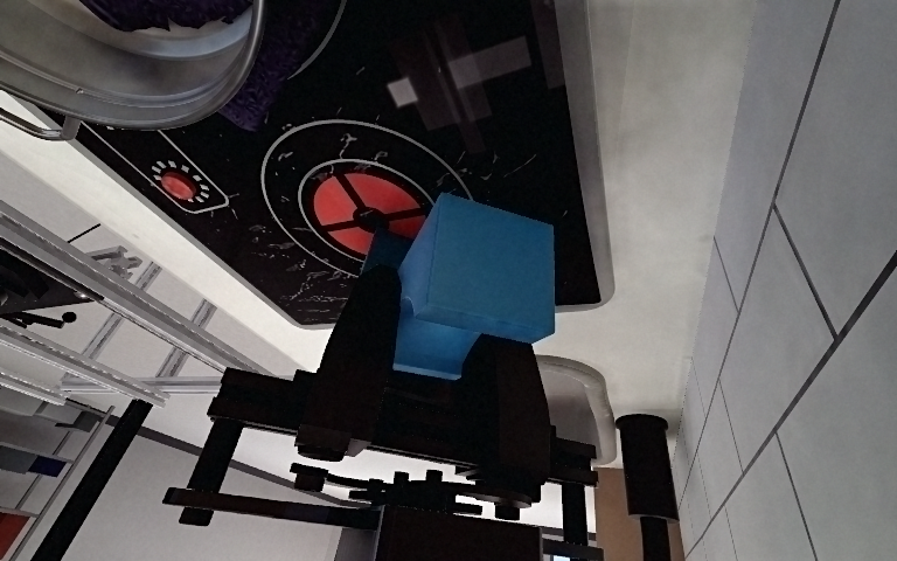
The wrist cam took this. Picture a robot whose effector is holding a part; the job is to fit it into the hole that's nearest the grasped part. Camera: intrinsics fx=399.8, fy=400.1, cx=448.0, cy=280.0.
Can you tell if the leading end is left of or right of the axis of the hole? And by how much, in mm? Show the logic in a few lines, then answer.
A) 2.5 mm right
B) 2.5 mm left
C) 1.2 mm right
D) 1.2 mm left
Leading end at (420, 334), hole at (410, 346)
Gap along the axis ≈ 7.4 mm
Pushed straight in, it lands at (414, 342)
Its miss has a component of 3.2 px right
Scale that way ≈ 2.68 px/mm
Offset = 3.2 / 2.68 = 1.2 mm
=> C

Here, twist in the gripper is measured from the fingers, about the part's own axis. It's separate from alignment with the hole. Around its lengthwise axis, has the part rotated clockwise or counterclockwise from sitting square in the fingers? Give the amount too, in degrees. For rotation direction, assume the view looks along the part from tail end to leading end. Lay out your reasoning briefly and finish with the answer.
Across its leading end, its midline runs from (379, 326) to (458, 342)
Square in the fingers, that would run from (380, 324) to (458, 344)
So it's rolled about 3° counterclockwise
=> counterclockwise, 3°

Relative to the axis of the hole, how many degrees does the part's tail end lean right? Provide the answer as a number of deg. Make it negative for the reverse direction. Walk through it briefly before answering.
Leading end at (420, 334)
50 mm back along its center line: (476, 280)
If it were straight, that would be at (480, 255)
The difference has a component of 4.9 px left
At about 3.77 px/mm, that's 4.9 / 3.77 = 1.3 mm
Its tail end leans asin(1.3 / 50) = 1° that way, so its leading end points right
=> -1

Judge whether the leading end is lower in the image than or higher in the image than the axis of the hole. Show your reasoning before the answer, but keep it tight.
Leading end at (420, 334), hole at (410, 346)
Gap along the axis ≈ 7.4 mm
Pushed straight in, it lands at (414, 342)
Its miss has a component of 4.4 px up in the image
Scale that way ≈ 2.56 px/mm
Offset = 4.4 / 2.56 = 1.7 mm
=> higher

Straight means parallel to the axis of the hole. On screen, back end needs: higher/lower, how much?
Higher, 9°

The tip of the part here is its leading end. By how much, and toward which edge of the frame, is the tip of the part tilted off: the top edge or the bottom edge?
9° toward the top edge

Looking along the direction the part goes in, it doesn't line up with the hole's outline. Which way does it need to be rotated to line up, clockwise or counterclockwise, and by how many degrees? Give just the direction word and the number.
clockwise 5

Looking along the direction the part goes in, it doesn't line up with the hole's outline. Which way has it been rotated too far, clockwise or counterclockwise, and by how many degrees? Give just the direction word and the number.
counterclockwise 5

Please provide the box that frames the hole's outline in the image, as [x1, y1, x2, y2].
[351, 294, 459, 403]

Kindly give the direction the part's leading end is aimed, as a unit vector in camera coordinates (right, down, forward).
[-0.33, 0.38, 0.86]

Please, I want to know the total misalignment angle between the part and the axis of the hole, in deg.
9°
